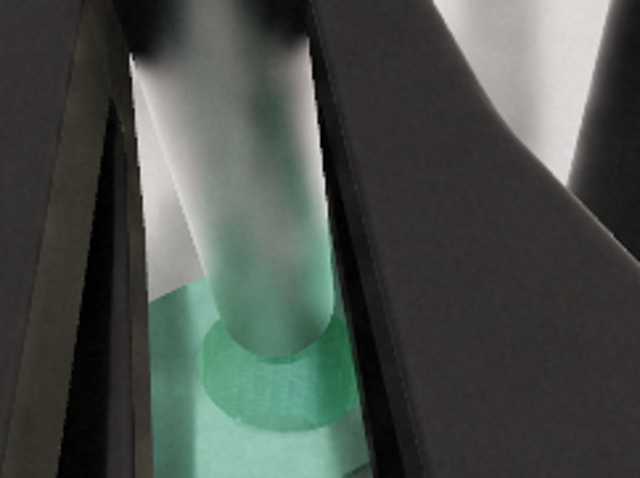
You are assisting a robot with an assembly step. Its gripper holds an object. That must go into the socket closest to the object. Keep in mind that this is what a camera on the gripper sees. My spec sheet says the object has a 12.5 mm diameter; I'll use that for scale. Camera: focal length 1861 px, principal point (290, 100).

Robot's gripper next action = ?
Swing the object's upper end 4.1 deg to the right and 27.1 deg further from the camera, pivoting on its lower end. Move the object 5.6 mm nearer to the camera. Then slide it straight in.
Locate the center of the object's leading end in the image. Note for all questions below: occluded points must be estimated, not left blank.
(275, 301)
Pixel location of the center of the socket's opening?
(283, 363)
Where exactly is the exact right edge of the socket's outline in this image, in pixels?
(368, 371)
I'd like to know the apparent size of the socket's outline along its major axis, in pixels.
171 px
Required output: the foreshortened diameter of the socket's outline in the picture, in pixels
133 px
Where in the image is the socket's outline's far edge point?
(288, 298)
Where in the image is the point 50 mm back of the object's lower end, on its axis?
(244, 153)
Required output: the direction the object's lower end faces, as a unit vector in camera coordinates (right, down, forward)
[0.04, 0.35, 0.94]
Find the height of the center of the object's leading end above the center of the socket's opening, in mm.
3.6 mm
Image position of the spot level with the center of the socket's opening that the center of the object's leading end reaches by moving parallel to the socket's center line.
(273, 322)
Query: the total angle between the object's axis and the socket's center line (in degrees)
27.4 deg
